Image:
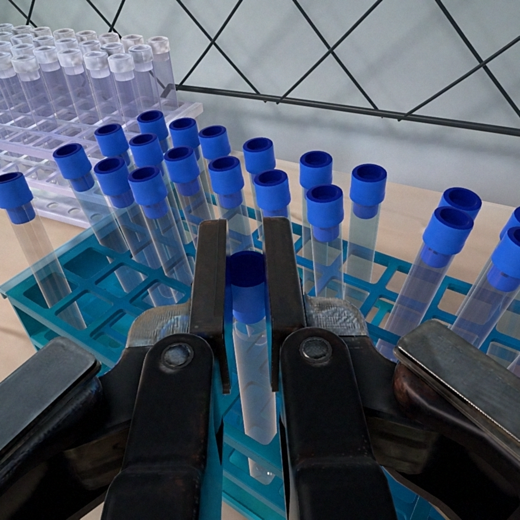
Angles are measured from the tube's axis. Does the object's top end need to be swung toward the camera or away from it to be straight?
The top end needs to be swung away from the camera.
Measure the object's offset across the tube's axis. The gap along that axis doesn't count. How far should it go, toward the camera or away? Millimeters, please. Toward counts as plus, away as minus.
+3 mm
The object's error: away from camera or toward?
Away from the camera.
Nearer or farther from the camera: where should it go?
nearer
